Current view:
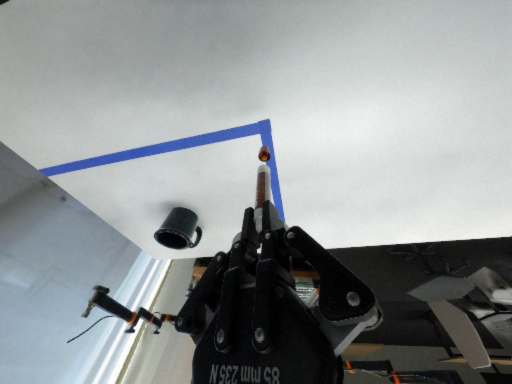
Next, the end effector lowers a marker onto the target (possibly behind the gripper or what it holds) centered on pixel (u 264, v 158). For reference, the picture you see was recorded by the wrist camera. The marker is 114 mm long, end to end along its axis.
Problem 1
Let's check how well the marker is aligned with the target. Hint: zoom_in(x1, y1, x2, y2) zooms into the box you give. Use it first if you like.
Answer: zoom_in(210, 130, 310, 230)
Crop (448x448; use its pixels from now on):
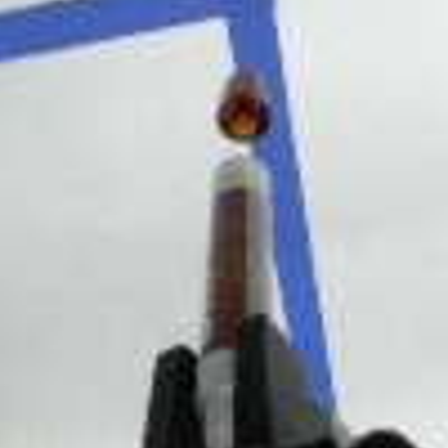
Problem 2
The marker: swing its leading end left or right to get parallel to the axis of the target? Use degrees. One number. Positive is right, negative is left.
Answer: 0
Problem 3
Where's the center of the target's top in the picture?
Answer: (243, 126)
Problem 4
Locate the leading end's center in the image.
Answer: (241, 178)
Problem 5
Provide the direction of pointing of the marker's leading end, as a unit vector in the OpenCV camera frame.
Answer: [0.05, -0.65, 0.76]
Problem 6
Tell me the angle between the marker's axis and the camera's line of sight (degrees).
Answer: 33°
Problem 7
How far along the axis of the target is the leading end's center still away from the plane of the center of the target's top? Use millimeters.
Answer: Hard to tell at this size: roughly 16 to 43 mm. A closer look would settle it.
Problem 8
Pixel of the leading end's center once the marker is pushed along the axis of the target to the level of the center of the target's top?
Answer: (242, 131)
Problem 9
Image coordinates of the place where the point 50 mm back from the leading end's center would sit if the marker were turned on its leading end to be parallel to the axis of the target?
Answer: (239, 285)
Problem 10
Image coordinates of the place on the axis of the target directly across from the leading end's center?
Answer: (242, 173)
